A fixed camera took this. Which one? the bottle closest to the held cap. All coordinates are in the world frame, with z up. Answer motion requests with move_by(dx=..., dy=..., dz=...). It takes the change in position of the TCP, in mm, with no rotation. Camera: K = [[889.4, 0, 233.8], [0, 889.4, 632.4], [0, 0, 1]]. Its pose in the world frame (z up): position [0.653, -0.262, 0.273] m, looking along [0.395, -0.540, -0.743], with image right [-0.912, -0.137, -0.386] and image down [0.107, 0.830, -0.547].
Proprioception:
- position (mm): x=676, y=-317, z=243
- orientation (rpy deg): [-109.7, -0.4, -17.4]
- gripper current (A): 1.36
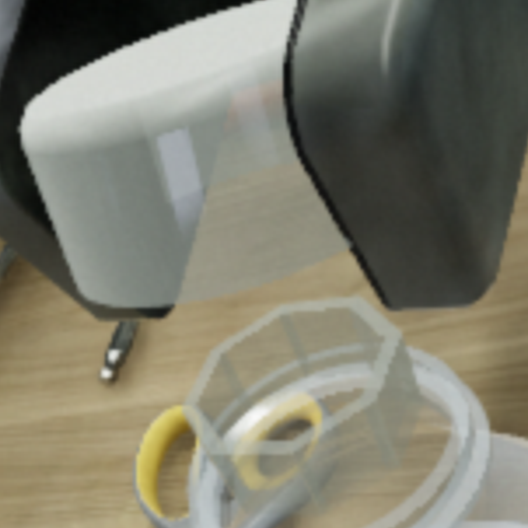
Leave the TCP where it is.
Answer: move_by(dx=0, dy=0, dz=0)
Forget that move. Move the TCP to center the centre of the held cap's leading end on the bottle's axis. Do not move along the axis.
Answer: move_by(dx=2, dy=-1, dz=0)
